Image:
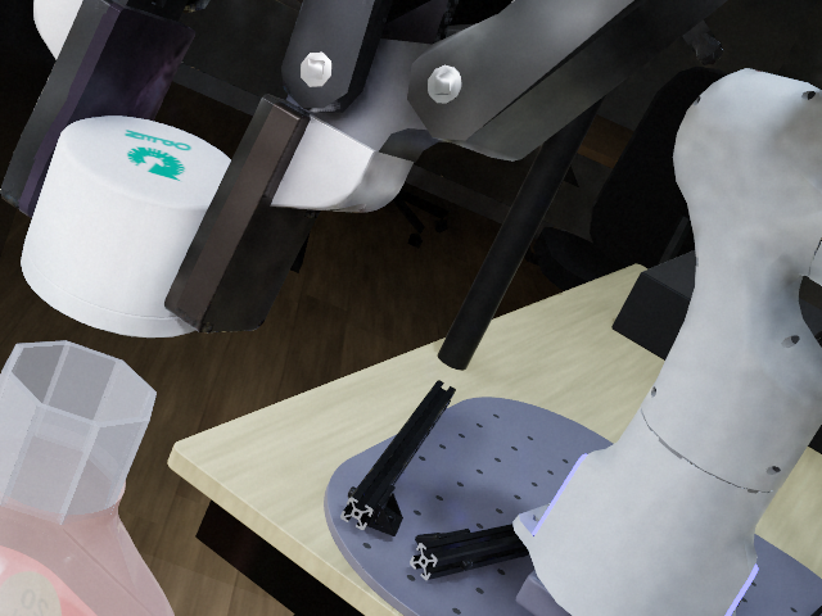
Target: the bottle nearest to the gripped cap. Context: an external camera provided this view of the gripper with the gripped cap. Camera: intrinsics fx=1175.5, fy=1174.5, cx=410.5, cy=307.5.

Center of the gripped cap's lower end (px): (122, 280)
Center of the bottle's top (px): (82, 381)
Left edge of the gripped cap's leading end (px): (23, 251)
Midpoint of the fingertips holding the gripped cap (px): (129, 265)
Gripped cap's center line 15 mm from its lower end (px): (143, 203)
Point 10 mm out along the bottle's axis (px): (100, 332)
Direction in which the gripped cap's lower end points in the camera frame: [-0.34, 0.82, 0.46]
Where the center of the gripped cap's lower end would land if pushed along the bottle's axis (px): (83, 382)
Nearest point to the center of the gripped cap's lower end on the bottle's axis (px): (120, 280)
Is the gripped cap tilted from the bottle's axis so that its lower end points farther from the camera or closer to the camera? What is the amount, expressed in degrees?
7 degrees farther
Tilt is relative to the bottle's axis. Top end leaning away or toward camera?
toward
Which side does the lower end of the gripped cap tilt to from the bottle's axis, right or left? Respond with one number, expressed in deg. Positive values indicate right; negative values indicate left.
5
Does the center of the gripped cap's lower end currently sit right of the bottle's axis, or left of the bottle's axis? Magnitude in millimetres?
0 mm
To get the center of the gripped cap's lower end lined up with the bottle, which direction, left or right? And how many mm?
0 mm
